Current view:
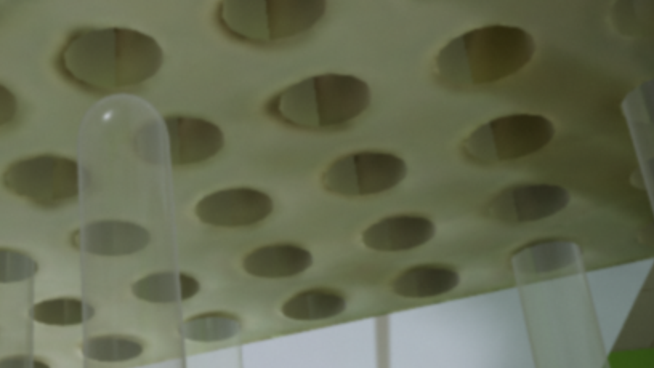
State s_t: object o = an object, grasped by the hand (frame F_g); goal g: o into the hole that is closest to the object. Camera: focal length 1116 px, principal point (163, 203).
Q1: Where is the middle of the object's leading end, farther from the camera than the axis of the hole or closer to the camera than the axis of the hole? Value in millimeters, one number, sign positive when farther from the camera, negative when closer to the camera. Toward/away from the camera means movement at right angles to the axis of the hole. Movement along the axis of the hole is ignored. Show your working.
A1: Leading end at (120, 100), hole at (114, 58)
Gap along the axis ≈ 3.0 mm
Pushed straight in, it lands at (120, 81)
Its miss has a component of 23.0 px farther from the camera
Scale that way ≈ 4.71 px/mm
Offset = 23.0 / 4.71 = 4.9 mm
Answer: +4.9
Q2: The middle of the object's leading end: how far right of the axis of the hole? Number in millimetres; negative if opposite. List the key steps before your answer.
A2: Leading end at (120, 100), hole at (114, 58)
Gap along the axis ≈ 3.0 mm
Pushed straight in, it lands at (120, 81)
Its miss has a component of 5.6 px right
Scale that way ≈ 7.98 px/mm
Offset = 5.6 / 7.98 = 0.7 mm
Answer: +0.7
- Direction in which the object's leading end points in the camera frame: [-0.06, -0.88, 0.46]
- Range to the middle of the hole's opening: 13.9 cm
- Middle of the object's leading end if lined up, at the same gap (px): (114, 78)
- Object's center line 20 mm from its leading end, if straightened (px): (124, 241)
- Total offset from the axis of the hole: 4.9 mm
